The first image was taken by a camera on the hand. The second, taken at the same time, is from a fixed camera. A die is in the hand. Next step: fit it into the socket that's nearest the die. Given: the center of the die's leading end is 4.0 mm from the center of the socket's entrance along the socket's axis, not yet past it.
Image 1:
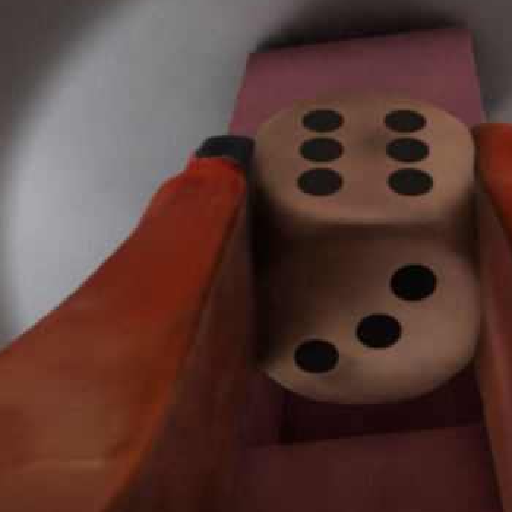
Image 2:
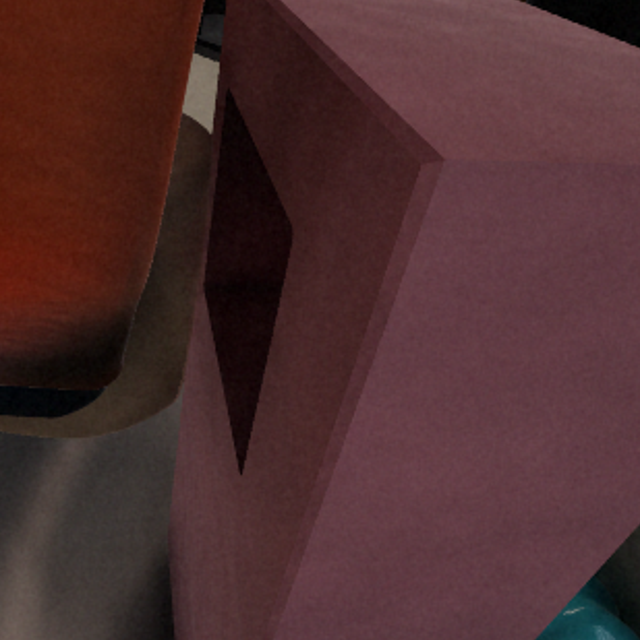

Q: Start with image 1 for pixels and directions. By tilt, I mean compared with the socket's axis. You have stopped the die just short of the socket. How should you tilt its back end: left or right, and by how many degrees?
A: Left, 9°
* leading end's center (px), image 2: [196, 265]
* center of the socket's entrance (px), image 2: [233, 268]
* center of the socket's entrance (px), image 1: [363, 344]
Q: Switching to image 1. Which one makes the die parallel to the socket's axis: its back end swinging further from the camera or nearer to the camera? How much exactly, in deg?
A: further, 4 degrees
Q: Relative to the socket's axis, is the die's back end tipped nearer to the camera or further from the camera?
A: nearer
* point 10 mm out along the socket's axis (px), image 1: [352, 288]
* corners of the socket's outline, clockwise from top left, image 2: [227, 84], [294, 231], [241, 480], [203, 286]
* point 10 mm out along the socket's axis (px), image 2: [140, 268]
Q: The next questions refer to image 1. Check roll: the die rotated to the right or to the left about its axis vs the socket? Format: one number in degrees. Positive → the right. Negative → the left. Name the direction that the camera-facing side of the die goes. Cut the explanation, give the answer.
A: 1
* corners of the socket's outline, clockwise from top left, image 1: [266, 281], [464, 259], [484, 423], [240, 449]
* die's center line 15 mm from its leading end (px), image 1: [362, 237]
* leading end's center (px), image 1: [361, 323]
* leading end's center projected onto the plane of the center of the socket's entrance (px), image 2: [233, 265]
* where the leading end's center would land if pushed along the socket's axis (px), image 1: [365, 345]
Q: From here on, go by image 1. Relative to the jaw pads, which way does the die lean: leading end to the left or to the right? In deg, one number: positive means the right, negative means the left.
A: -1
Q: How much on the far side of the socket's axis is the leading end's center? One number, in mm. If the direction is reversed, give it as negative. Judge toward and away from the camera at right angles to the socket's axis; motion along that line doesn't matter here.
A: -0.2
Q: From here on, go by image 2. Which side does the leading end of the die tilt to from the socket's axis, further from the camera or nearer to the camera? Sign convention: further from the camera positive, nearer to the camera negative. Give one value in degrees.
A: -6
